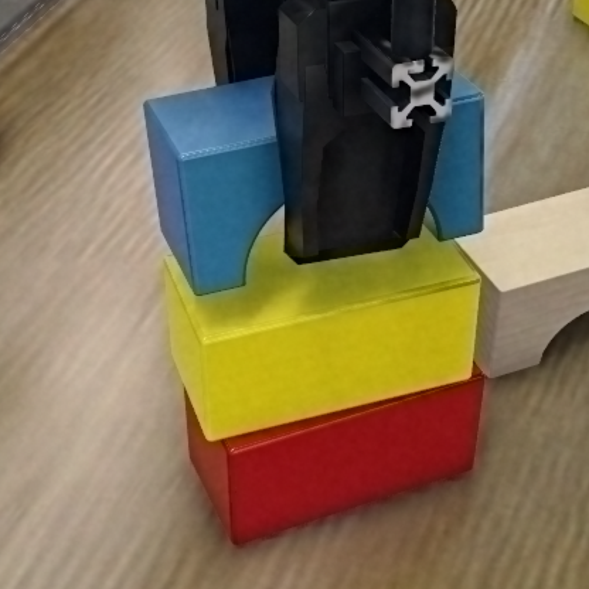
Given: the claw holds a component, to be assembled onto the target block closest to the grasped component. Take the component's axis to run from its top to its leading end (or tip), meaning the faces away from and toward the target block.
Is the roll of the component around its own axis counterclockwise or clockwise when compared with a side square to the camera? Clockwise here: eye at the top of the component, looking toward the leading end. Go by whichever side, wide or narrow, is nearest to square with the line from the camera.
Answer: counterclockwise

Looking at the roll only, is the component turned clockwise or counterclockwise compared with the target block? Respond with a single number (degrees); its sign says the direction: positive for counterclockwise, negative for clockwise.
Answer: -1

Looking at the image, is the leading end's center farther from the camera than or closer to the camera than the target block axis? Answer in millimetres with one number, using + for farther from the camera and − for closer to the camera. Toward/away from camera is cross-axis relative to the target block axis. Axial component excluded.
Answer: 0

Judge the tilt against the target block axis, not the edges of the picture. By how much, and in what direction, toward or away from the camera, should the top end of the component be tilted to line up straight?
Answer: 8° toward the camera

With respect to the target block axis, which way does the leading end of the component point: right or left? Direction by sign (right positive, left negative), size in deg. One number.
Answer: +4

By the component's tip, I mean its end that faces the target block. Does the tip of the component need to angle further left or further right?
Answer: Further left

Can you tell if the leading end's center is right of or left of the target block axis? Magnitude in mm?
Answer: 0 mm

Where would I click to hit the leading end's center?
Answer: (319, 231)

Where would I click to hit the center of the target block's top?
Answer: (319, 265)

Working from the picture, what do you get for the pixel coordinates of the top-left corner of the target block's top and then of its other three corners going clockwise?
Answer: (161, 254), (425, 198), (484, 277), (199, 341)

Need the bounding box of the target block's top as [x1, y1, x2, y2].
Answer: [161, 198, 484, 341]

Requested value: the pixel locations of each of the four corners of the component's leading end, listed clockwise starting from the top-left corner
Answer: (159, 230), (427, 173), (488, 232), (195, 298)

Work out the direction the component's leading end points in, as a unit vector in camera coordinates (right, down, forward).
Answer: [0.10, 0.85, 0.52]

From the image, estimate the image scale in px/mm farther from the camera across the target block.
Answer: 3.0

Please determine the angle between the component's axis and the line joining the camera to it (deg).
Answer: 62

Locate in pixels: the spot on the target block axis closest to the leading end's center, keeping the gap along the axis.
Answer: (320, 231)

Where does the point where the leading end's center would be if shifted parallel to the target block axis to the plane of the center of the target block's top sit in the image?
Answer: (319, 266)
